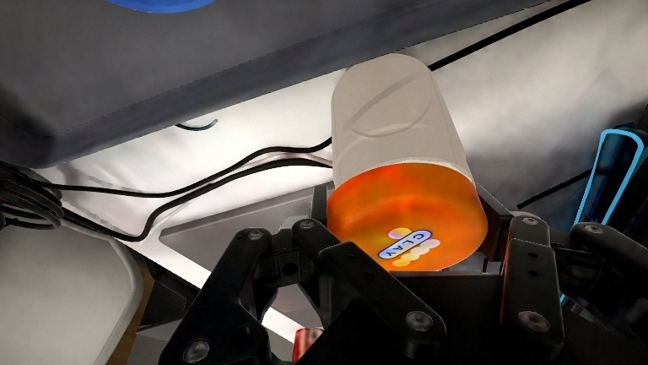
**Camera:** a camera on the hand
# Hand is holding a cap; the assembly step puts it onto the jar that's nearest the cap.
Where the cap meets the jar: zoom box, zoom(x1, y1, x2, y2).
zoom(280, 60, 550, 330)
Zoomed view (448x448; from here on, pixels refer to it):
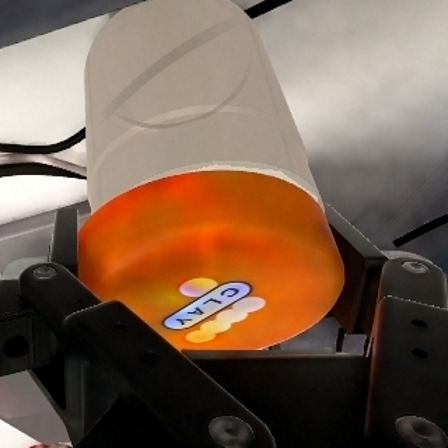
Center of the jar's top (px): [205, 240]
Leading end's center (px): [195, 251]
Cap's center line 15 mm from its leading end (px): [203, 297]
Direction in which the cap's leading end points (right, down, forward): [-0.01, -0.78, 0.63]
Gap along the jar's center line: 3.2 mm
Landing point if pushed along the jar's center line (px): [193, 242]
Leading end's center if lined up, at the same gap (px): [207, 249]
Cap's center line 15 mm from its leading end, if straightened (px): [203, 297]
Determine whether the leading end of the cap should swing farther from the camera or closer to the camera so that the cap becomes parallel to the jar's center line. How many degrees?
Farther, 1°
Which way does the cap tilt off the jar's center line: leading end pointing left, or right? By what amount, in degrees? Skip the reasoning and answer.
0°
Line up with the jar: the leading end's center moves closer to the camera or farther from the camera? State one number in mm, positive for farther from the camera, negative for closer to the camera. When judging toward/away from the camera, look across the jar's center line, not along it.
-0.2
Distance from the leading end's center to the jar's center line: 3.4 mm
